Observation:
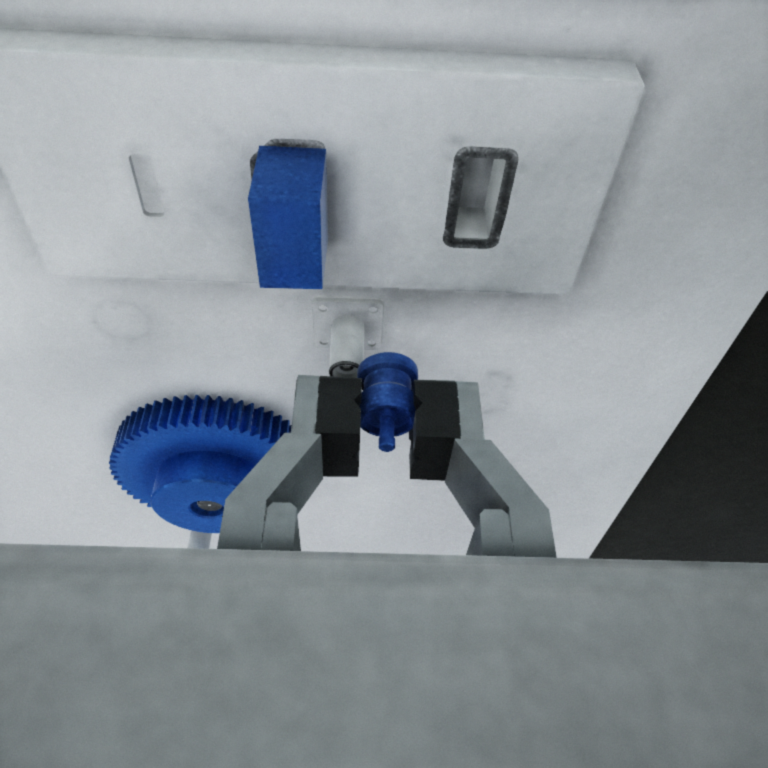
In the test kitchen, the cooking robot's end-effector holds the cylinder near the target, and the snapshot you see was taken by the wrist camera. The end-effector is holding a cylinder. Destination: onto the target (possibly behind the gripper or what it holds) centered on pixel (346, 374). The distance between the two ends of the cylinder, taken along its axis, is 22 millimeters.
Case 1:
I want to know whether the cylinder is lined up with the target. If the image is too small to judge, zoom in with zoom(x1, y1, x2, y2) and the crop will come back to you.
zoom(270, 290, 480, 500)
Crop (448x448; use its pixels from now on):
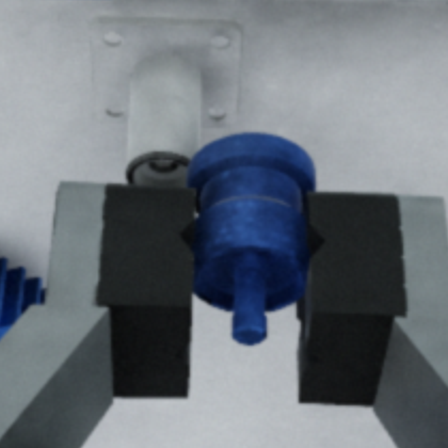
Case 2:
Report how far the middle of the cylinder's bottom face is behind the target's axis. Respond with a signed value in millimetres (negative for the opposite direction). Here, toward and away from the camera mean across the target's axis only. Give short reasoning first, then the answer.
Leading end at [250, 171], target at [162, 179]
Gap along the axis ≈ 0.1 mm
Pushed straight on, it lands at [250, 170]
Its miss has a component of 10.7 px toward the viewer
Scale that way ≈ 5.63 px/mm
Offset = 10.7 / 5.63 = 1.9 mm
So: -1.9
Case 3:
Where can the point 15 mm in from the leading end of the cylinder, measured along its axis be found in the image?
[250, 281]
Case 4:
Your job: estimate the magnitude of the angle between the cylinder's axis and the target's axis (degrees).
0 degrees
